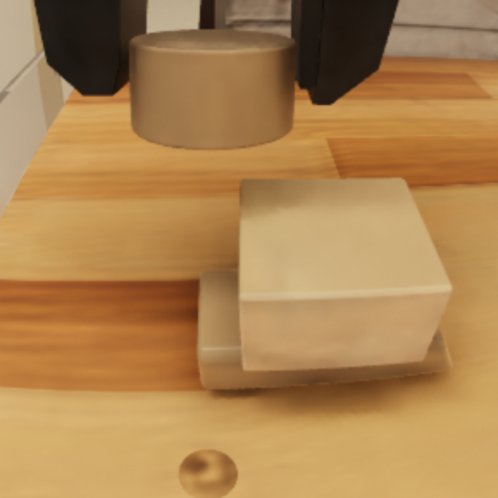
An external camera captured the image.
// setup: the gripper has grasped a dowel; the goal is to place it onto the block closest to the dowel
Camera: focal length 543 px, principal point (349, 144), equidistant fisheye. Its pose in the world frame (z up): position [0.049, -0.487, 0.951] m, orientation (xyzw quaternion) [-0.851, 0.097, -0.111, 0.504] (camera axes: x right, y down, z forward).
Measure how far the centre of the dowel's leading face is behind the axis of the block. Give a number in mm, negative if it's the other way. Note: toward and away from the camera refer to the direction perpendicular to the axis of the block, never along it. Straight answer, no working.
15.0

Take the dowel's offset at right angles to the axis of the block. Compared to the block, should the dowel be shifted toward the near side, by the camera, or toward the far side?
Toward the near side, 15.0 mm.

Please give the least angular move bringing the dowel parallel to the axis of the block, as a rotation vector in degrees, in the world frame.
[10, -2, 0]

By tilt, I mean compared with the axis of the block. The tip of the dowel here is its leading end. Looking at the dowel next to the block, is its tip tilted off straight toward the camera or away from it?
Its tip is tilted off toward the camera.

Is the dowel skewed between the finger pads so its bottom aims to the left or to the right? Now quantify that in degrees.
0.0°

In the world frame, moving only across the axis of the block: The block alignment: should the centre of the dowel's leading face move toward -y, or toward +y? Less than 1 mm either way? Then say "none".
-y

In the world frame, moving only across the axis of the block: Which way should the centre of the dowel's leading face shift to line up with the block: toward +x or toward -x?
+x

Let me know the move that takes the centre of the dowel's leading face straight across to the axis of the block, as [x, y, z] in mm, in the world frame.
[17.1, -18.1, 0.0]

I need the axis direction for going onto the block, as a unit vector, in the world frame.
[0.00, 0.00, -1.00]
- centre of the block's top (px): (335, 227)
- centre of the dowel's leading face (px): (212, 125)
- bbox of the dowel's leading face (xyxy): [131, 105, 293, 151]
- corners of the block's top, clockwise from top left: (239, 176), (405, 175), (456, 288), (237, 297)
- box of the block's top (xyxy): [237, 175, 456, 297]
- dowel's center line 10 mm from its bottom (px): (212, 65)
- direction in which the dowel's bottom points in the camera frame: [-0.07, 0.95, 0.30]

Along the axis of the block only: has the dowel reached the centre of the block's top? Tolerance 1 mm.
no
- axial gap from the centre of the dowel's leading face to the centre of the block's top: 9.3 mm
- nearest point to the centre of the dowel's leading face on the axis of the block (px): (340, 175)
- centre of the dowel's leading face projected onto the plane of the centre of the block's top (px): (213, 173)
